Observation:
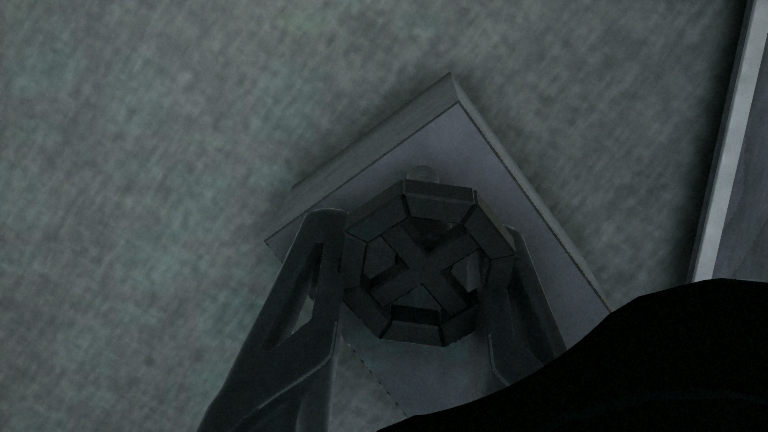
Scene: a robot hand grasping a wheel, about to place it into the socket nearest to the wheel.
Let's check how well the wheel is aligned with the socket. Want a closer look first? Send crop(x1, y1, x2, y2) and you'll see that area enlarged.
crop(240, 0, 630, 390)
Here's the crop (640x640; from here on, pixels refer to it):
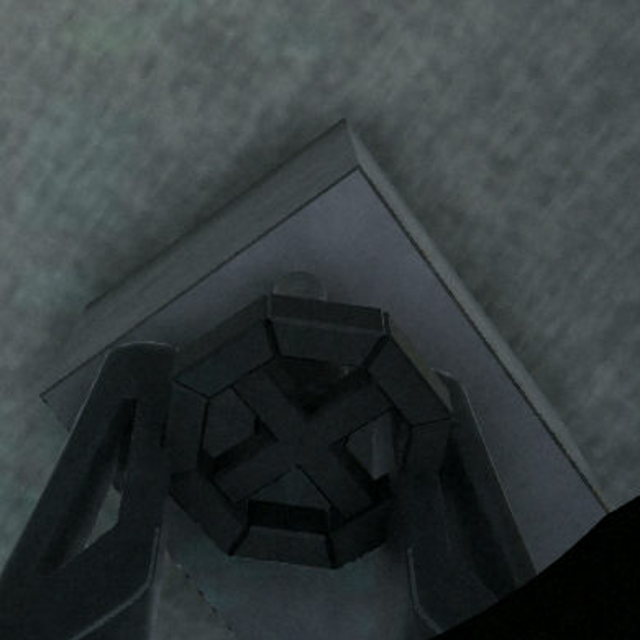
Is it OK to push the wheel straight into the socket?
Not yet. Tilt the wheel's back end 12° towards the camera, pivoting on its leading end. Move the wheel 9.6 mm away from the camera. Then slide it straight in.
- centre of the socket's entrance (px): (277, 379)
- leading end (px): (299, 282)
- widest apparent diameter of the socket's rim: 142 px
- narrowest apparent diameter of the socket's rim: 134 px
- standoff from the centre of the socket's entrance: 2.7 mm
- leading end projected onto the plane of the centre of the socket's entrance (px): (299, 275)
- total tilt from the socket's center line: 12°
